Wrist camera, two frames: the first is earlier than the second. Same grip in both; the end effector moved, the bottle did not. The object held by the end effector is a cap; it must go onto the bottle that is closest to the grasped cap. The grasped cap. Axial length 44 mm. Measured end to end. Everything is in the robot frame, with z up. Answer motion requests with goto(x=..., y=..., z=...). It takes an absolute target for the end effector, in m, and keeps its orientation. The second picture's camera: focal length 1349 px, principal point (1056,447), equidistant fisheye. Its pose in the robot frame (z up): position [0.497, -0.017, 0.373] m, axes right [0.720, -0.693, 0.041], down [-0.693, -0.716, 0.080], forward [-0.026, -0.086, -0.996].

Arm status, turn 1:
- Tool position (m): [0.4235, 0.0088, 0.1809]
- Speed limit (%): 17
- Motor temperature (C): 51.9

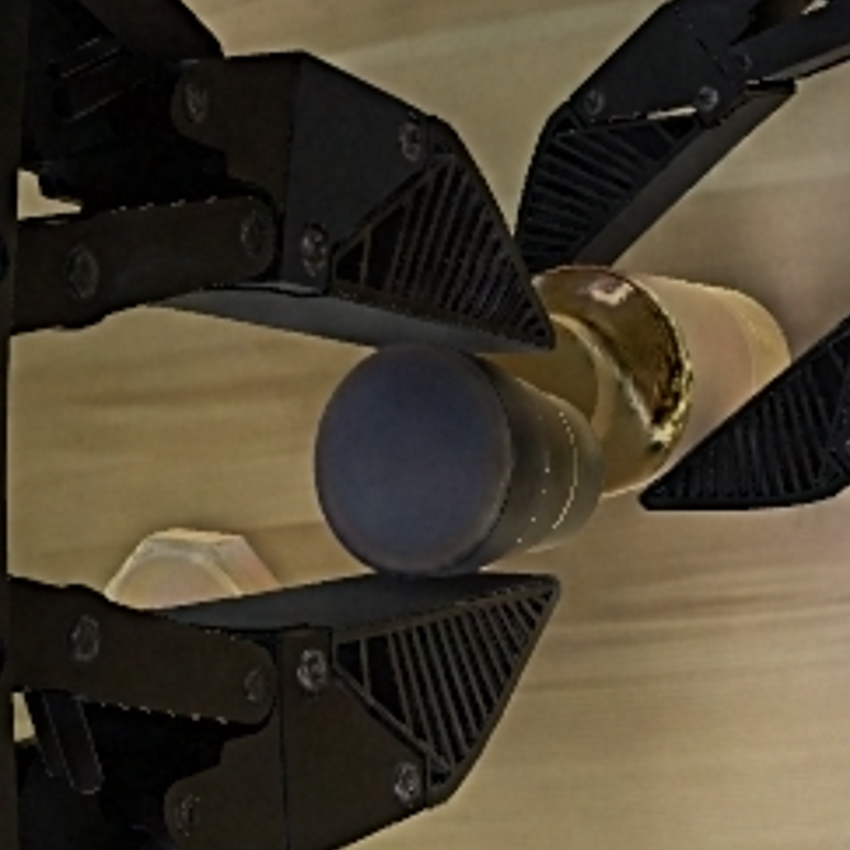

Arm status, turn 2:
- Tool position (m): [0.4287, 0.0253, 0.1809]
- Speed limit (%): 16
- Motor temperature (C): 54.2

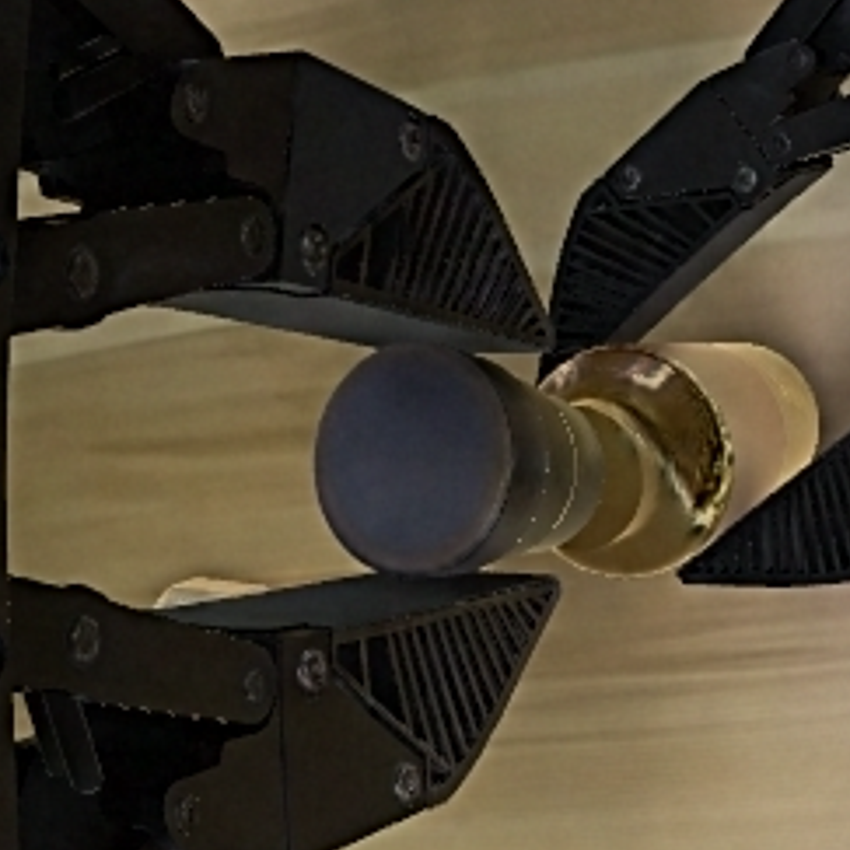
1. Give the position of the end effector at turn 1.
[0.4235, 0.0088, 0.1809]
